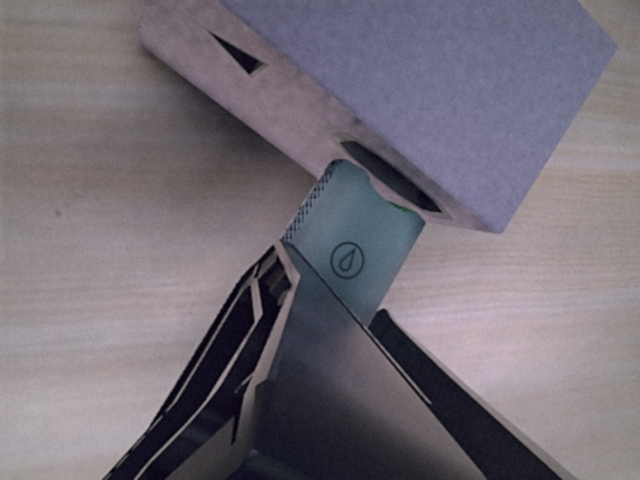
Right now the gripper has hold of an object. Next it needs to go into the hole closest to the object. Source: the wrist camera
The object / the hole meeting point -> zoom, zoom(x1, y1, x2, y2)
zoom(260, 100, 460, 300)
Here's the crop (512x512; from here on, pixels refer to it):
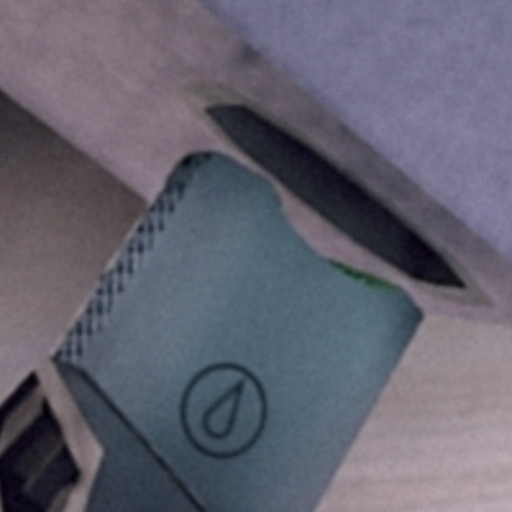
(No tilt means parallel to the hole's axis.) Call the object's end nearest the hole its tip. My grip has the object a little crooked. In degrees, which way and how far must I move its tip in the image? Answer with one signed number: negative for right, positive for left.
-2°
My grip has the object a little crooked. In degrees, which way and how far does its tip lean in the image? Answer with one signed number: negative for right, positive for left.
2°
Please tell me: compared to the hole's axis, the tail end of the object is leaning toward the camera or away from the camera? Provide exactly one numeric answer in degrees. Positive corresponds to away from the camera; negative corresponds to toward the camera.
-5
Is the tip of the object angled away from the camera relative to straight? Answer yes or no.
yes
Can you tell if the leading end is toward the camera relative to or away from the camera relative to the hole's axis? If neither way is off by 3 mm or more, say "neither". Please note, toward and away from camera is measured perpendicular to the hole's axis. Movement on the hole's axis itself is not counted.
neither
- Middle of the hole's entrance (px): [335, 199]
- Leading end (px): [302, 237]
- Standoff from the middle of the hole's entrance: 0.38 cm
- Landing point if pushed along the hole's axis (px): [327, 199]
